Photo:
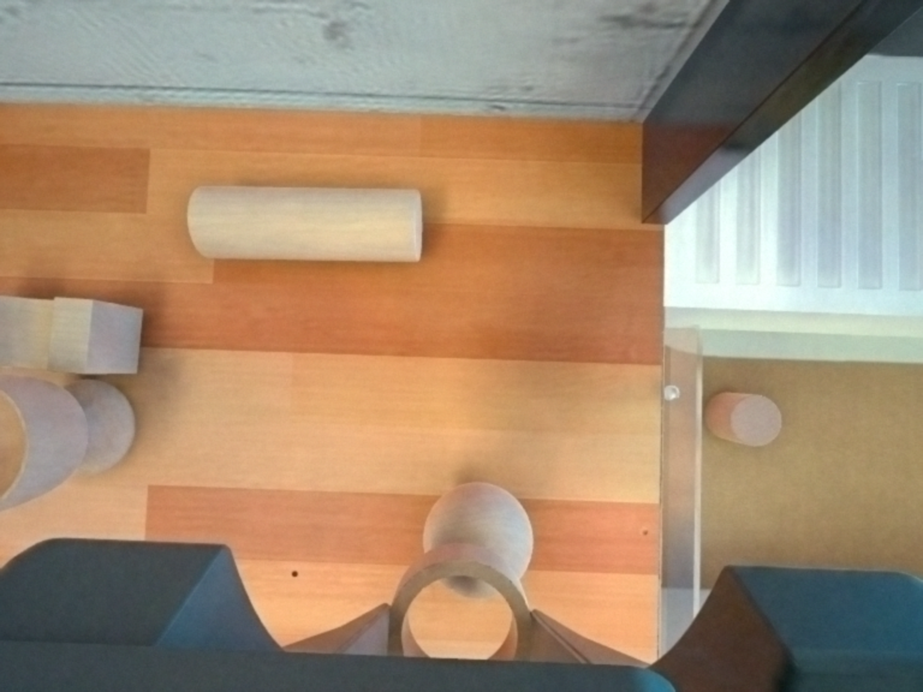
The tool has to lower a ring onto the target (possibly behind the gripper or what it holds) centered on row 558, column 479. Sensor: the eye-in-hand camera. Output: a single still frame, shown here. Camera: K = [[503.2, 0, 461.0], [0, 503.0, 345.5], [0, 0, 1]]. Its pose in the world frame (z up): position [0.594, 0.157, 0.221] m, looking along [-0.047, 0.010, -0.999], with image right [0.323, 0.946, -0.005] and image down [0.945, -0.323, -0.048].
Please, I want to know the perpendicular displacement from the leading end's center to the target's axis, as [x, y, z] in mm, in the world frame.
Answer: [-8.3, 9.6, 0.0]
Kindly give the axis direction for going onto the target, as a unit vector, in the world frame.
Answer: [0.00, 0.00, -1.00]
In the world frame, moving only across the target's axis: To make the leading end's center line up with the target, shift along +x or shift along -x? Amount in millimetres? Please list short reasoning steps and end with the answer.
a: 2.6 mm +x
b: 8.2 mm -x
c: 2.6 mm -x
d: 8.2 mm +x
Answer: Move right ≈ 6.7 mm, along [0.30, 0.95, 0.00]
Move to the far side ≈ -10.8 mm, along [0.95, -0.30, 0.00]
x: 6.7 × 0.3 + -10.8 × 0.95 = -8.2 mm
Final answer: b
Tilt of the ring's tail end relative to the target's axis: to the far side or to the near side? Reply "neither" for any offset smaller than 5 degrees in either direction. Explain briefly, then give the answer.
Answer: Leading end at (459, 611)
10 mm back along its center line: (459, 626)
If it were straight, that would be at (459, 628)
The difference has a component of 1.6 px to the near side
At about 3.57 px/mm, that's 1.6 / 3.57 = 0.4 mm
Its tail end leans asin(0.4 / 10) = 2° that way, so its leading end points to the far side
Final answer: neither
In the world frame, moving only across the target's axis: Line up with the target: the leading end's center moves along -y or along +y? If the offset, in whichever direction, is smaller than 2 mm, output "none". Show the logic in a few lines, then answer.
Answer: Move right ≈ 6.7 mm, along [0.30, 0.95, 0.00]
Move to the far side ≈ -10.8 mm, along [0.95, -0.30, 0.00]
y: 6.7 × 0.95 + -10.8 × -0.3 = 9.6 mm
Final answer: +y
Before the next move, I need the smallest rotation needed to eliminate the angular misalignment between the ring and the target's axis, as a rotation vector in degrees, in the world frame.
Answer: [1, 2, 0]
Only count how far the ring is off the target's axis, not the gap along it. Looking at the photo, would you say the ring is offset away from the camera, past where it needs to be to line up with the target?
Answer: Yes
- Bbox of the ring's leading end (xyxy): [393, 543, 526, 682]
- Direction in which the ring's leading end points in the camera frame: [0.00, 0.09, 1.00]
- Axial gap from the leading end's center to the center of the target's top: 14.0 mm
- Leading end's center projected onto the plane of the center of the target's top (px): (460, 591)
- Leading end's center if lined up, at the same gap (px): (480, 575)
